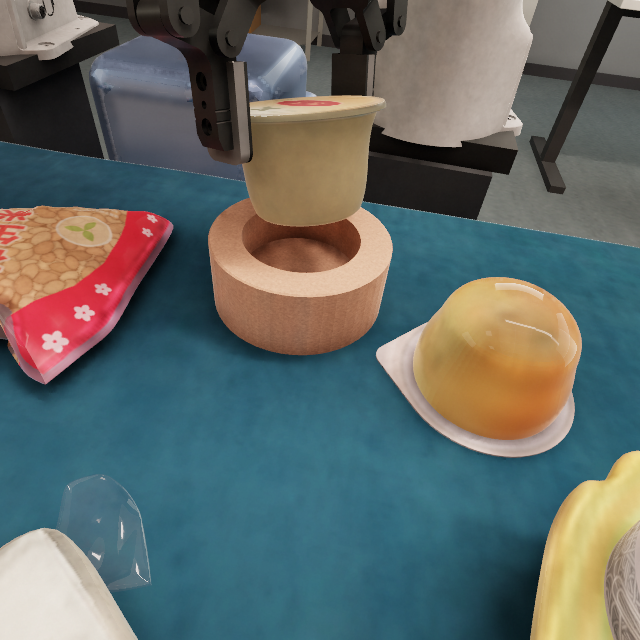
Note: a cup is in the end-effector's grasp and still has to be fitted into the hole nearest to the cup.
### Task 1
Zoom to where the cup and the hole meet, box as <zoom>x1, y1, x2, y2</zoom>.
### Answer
<zoom>170, 50, 430, 310</zoom>
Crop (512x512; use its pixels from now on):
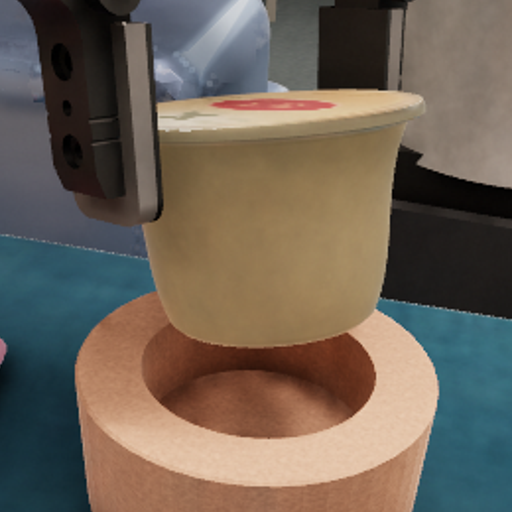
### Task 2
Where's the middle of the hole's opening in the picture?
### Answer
(259, 365)
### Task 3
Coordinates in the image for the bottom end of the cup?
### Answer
(273, 315)
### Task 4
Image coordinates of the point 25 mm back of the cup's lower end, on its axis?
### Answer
(266, 216)
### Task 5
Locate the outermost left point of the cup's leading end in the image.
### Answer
(172, 321)
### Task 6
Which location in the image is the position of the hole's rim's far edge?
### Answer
(263, 305)
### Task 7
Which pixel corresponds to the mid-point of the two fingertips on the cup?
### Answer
(251, 199)
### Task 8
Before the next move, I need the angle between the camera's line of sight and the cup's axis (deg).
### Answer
73
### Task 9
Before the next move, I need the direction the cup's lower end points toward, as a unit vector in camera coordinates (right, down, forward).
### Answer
[0.05, 0.86, 0.51]
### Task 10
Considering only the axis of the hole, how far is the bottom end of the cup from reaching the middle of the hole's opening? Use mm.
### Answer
13 mm
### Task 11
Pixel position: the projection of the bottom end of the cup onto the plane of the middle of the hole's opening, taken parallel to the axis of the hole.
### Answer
(270, 358)
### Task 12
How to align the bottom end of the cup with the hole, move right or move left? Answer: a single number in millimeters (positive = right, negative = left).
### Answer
-3
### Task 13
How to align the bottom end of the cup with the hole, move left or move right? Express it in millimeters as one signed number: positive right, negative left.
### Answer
-3
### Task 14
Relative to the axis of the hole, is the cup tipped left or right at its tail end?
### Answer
left
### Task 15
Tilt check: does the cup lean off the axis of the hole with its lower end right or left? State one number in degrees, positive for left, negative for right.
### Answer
-8
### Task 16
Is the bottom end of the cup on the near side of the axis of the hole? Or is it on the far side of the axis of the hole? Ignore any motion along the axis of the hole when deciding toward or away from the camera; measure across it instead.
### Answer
far side
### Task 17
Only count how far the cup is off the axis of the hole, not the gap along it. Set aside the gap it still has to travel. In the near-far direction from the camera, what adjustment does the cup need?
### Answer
Move it nearer the camera.
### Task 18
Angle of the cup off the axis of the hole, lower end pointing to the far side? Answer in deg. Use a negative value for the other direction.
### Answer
-14
